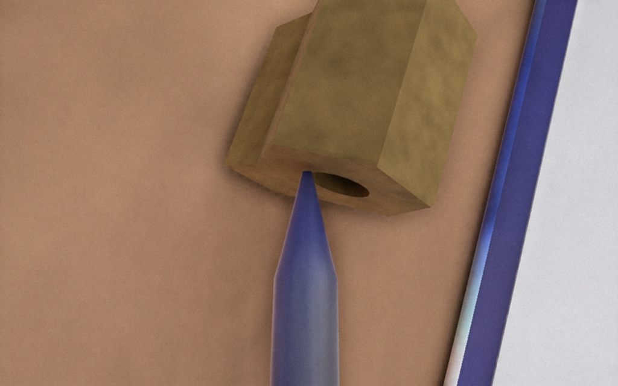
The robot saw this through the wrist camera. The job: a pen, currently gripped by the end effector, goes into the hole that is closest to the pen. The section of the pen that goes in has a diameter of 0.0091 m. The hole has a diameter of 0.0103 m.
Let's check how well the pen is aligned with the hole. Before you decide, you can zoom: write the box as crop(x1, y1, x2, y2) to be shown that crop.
crop(140, 46, 480, 386)
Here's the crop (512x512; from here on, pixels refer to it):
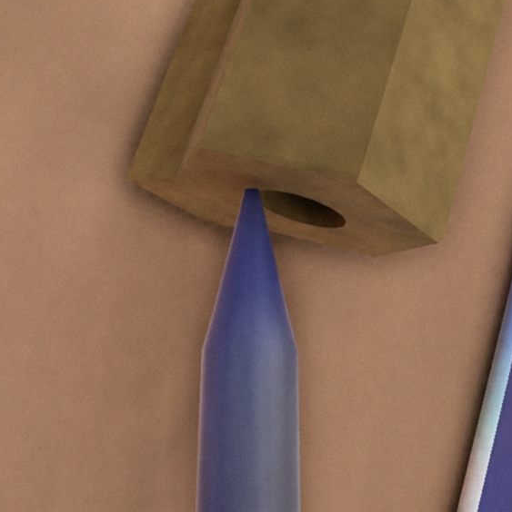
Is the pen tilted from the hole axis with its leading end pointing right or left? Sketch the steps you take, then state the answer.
Leading end at [251, 190]
20 mm back along its center line: [249, 396]
If it were straight, that would be at [185, 385]
The difference has a component of 63.5 px right
At about 10.68 px/mm, that's 63.5 / 10.68 = 5.9 mm
Its rear end leans asin(5.9 / 20) = 17° that way, so its leading end points left
Answer: Left
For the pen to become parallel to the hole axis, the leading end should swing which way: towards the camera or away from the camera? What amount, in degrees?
1° away
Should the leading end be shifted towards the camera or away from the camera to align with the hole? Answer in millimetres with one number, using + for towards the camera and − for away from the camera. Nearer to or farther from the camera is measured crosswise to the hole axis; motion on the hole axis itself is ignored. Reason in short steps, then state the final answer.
Leading end at [251, 190], hole at [299, 209]
Gap along the axis ≈ 0.9 mm
Pushed straight in, it lands at [254, 181]
Its miss has a component of 13.0 px towards the camera
Scale that way ≈ 2.62 px/mm
Offset = 13.0 / 2.62 = 5.0 mm
Answer: -5.0
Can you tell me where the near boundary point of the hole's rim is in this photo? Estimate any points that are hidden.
[305, 197]
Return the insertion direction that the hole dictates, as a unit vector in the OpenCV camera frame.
[0.31, -0.92, 0.23]
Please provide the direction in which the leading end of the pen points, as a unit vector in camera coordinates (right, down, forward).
[0.01, -0.98, 0.20]
